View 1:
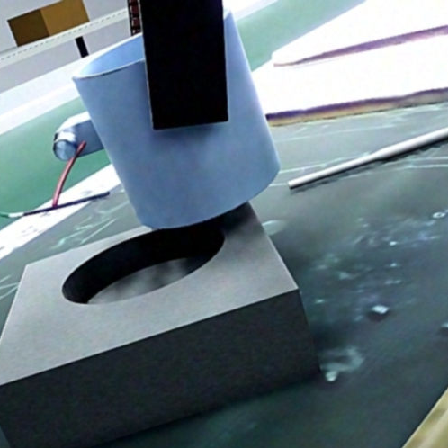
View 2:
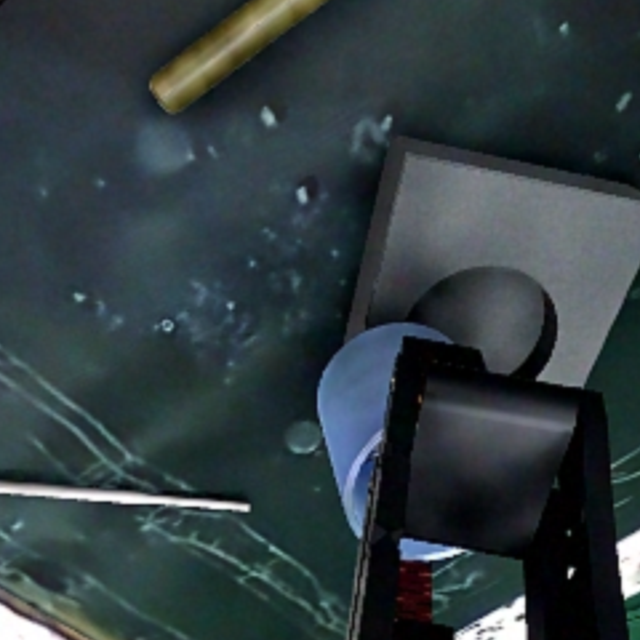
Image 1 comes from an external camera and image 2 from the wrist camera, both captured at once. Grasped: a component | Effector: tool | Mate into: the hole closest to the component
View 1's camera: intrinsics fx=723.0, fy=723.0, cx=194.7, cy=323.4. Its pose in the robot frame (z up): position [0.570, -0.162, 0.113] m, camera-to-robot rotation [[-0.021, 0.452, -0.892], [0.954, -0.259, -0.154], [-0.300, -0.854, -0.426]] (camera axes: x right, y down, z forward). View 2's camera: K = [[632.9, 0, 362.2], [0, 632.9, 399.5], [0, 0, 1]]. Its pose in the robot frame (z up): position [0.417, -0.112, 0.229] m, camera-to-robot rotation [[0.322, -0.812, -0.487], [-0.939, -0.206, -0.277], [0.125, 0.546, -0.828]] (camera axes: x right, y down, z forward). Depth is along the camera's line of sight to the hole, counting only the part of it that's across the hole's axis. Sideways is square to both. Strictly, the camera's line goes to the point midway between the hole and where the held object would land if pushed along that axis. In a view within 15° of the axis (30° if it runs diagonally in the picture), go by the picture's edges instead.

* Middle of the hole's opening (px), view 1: [142, 261]
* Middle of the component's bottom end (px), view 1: [207, 189]
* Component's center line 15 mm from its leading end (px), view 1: [193, 152]
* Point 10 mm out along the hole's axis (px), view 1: [132, 235]
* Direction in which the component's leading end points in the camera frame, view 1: [0.36, 0.80, 0.49]
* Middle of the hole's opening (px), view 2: [478, 343]
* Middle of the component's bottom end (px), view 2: [393, 394]
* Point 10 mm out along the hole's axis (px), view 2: [486, 356]
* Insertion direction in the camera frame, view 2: [-0.12, -0.55, 0.83]
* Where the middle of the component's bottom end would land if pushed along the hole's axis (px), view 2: [388, 377]
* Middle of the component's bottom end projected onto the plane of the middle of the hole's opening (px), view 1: [216, 218]

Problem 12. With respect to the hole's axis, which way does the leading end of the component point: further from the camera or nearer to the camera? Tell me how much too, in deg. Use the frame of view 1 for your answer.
4° further

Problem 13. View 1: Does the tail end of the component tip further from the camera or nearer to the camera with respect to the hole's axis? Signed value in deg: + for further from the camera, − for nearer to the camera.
-4

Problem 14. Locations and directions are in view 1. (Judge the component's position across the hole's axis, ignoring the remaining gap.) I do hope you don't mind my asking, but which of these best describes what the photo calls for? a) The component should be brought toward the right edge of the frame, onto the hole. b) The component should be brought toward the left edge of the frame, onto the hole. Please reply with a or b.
b

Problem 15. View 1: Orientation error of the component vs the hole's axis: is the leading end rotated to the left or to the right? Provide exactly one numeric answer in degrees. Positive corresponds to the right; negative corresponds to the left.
+4

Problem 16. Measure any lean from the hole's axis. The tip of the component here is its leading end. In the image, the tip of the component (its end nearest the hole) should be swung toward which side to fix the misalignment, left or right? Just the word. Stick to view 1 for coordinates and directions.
left

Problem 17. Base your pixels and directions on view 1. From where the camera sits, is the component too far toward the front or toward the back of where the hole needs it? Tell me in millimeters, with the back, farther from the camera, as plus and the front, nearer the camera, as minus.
+18.1 mm

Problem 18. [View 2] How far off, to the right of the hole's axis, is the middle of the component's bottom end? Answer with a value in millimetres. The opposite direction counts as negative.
-35.5
